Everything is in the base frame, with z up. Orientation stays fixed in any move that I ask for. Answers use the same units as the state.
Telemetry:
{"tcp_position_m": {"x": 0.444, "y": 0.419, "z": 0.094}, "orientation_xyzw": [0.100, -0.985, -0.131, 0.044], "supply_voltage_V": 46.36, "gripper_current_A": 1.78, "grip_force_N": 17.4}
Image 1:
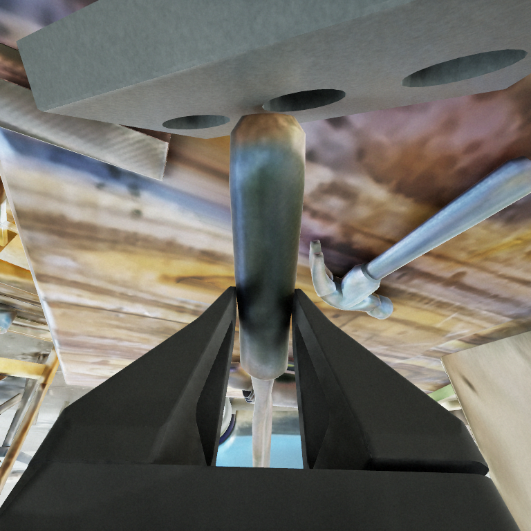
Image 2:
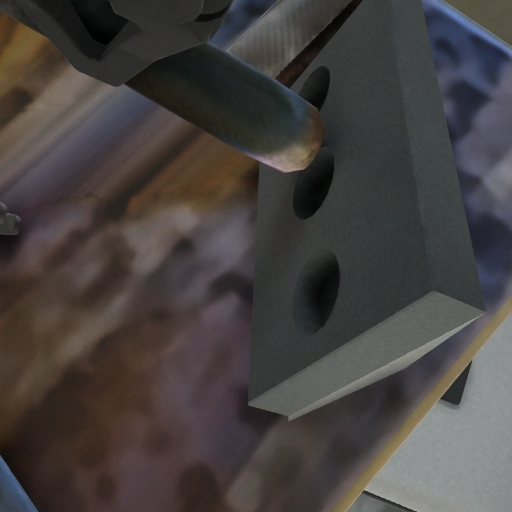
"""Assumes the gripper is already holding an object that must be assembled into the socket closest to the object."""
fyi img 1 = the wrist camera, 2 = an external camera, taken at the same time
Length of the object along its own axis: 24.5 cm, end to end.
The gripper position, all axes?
{"x": 0.444, "y": 0.419, "z": 0.094}
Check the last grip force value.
17.4 N
